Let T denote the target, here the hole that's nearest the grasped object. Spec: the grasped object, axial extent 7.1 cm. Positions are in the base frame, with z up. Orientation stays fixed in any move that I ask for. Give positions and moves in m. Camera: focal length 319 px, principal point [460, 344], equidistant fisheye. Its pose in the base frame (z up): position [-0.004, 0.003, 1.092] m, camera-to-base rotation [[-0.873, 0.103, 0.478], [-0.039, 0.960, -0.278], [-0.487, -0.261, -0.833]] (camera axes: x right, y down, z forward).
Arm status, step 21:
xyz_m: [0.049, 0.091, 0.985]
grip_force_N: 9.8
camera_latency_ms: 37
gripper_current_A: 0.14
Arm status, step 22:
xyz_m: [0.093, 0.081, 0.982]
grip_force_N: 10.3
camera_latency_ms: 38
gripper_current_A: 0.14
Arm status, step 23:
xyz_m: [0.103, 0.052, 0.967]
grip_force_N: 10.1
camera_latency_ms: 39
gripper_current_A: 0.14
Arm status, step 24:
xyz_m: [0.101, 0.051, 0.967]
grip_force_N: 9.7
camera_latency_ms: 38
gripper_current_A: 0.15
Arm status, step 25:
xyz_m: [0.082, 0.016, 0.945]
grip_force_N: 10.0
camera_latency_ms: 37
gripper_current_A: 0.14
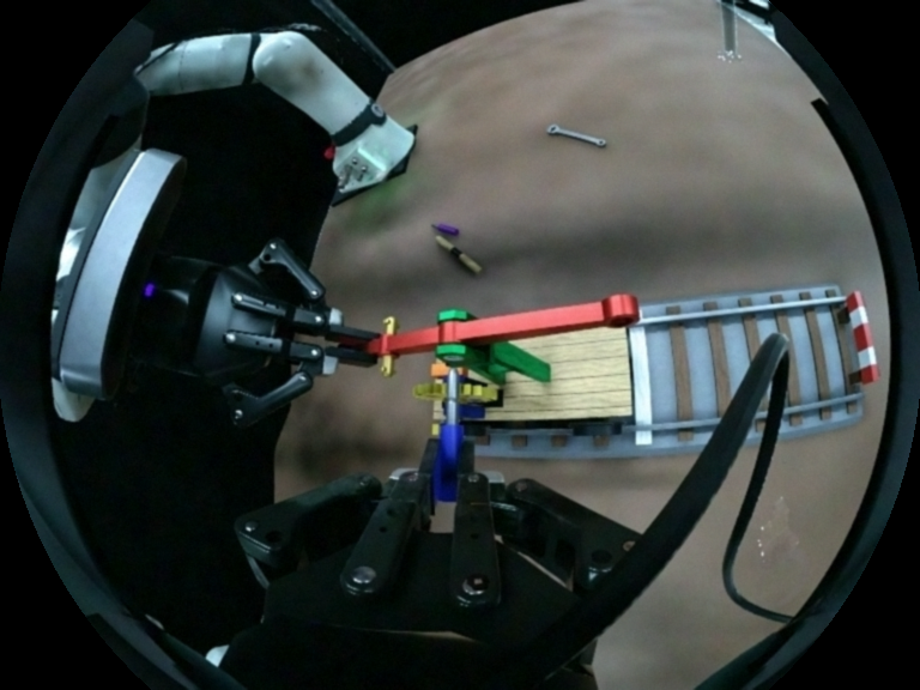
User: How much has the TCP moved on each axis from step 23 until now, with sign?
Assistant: [-0.021, -0.036, -0.022]

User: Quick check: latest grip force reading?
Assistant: 10.0 N

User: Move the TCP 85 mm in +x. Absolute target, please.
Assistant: [0.167, 0.016, 0.945]
